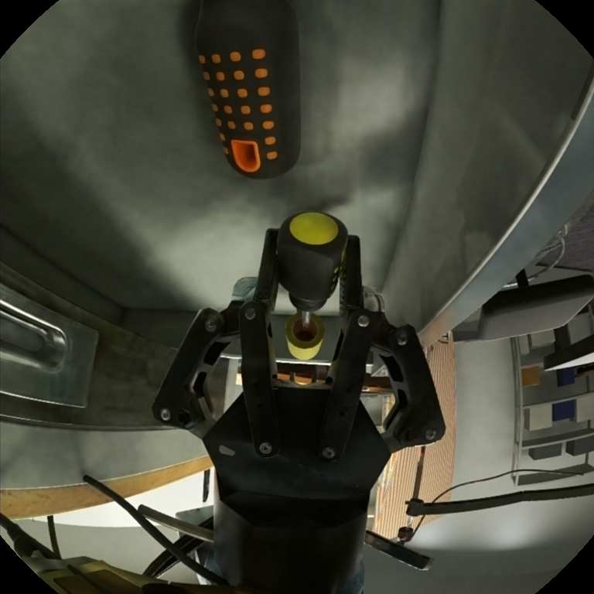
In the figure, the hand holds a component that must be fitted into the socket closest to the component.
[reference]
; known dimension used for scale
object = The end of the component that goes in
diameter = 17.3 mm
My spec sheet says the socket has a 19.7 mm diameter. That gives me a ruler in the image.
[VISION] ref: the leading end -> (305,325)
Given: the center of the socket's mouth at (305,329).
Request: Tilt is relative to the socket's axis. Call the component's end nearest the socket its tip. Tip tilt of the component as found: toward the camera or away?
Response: As found, the tip is tilted 10° toward the camera.

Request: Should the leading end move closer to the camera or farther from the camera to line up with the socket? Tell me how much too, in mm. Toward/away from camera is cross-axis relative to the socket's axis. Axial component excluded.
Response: Farther, 0.5 mm
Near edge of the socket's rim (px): (304,341)
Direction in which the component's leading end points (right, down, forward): [-0.01, 0.53, 0.85]
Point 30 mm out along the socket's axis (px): (305,318)

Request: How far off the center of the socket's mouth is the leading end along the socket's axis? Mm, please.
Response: Unclear from this far: roughly 0 to 19 mm. A closer look would help.
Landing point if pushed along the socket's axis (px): (305,330)
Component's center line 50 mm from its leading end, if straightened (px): (307,301)
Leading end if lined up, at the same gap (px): (305,324)
